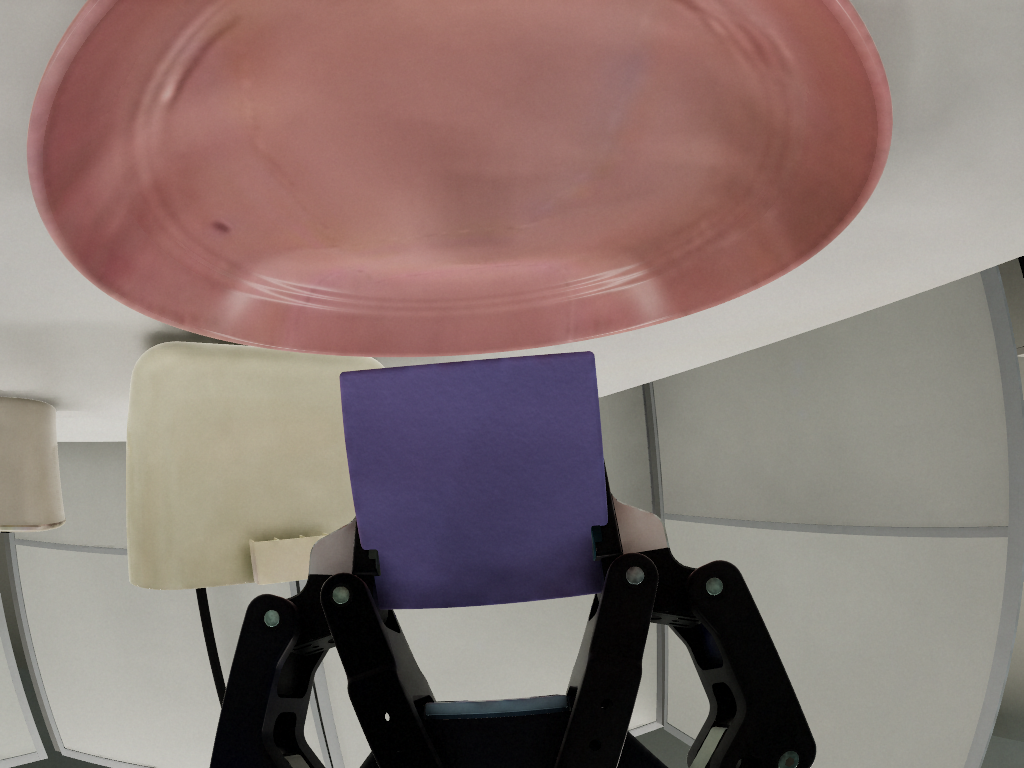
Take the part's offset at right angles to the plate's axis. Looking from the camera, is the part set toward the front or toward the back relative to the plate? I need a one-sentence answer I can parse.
It is set toward the back.

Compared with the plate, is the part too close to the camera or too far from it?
Too far

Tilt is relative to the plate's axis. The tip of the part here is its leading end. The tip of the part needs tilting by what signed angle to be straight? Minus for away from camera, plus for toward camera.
-9.0°
